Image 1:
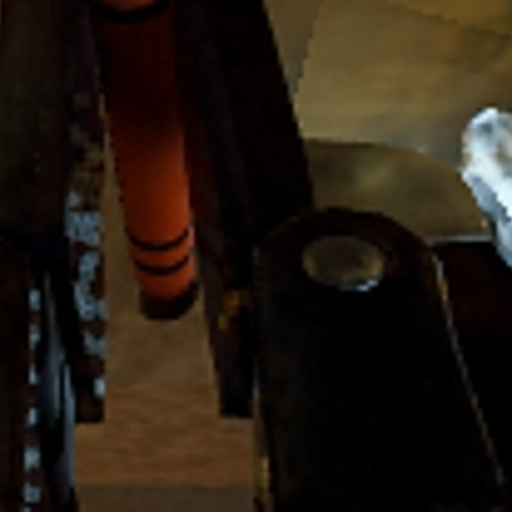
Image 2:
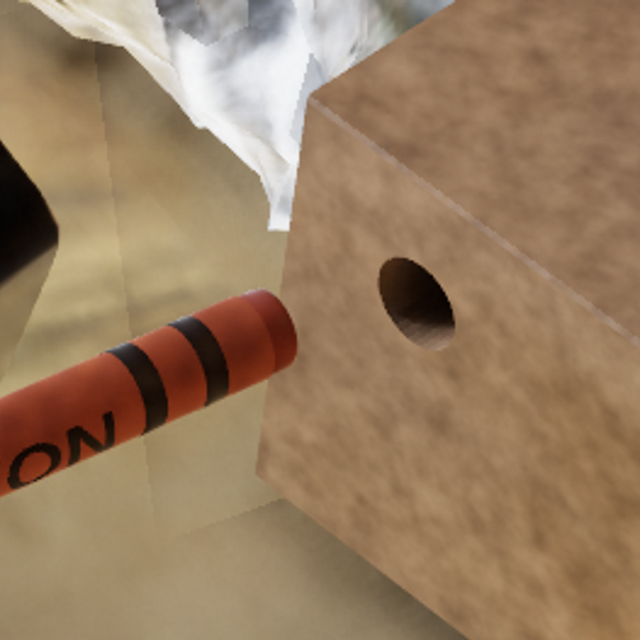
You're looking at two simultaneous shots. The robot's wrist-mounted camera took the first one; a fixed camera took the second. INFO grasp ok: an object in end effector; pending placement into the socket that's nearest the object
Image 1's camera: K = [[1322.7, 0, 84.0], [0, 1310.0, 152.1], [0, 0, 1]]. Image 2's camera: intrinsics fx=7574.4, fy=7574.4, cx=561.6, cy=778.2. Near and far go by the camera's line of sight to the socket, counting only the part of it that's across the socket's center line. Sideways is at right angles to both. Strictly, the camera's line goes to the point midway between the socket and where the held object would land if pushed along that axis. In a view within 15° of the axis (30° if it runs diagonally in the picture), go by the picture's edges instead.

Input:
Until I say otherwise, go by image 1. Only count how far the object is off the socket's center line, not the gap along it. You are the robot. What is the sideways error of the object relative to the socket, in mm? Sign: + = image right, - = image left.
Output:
+1.1 mm
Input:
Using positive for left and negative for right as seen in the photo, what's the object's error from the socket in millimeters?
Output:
-1.1 mm
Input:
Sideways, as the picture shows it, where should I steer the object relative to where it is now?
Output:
Further left
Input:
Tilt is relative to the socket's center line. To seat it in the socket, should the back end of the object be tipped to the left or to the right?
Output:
left
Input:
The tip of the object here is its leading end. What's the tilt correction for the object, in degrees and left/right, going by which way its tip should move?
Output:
9° right
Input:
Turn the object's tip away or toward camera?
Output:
toward
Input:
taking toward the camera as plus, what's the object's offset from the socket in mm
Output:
+5.3 mm
